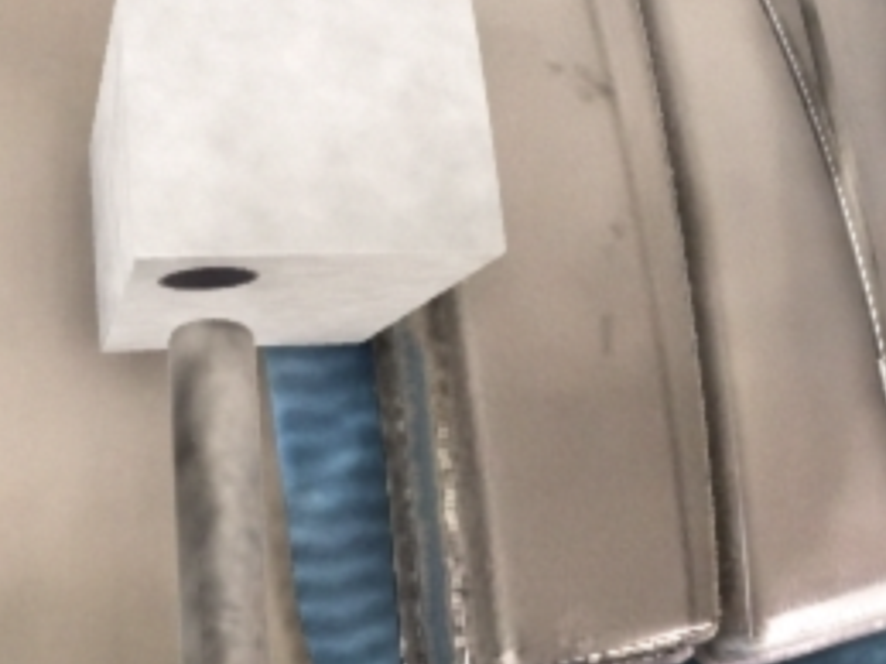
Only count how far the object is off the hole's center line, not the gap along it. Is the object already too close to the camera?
Yes
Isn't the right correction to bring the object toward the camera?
No
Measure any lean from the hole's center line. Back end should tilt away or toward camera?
away
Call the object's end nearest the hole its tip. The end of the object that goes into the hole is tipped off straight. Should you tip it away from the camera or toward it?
toward
